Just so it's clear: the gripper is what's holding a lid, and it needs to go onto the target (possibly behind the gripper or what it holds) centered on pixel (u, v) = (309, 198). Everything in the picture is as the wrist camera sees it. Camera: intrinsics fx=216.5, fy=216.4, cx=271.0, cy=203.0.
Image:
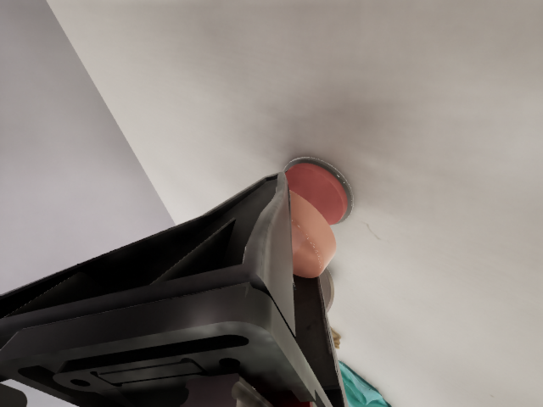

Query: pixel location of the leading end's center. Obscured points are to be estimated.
[291, 226]

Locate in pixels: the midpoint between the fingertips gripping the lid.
[278, 227]

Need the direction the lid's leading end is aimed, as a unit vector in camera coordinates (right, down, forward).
[0.62, -0.60, 0.51]

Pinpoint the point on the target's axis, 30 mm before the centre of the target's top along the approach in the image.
[283, 228]

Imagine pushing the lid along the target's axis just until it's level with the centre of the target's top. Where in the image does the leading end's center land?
[317, 196]

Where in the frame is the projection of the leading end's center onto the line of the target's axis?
[283, 227]

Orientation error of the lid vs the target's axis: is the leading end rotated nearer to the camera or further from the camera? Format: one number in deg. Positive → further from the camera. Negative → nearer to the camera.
-1

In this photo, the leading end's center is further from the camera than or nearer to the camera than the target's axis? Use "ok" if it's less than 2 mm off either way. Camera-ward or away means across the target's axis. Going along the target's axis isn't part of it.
Nearer

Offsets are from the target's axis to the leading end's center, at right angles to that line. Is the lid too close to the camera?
Yes.

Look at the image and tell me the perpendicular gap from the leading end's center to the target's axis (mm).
8
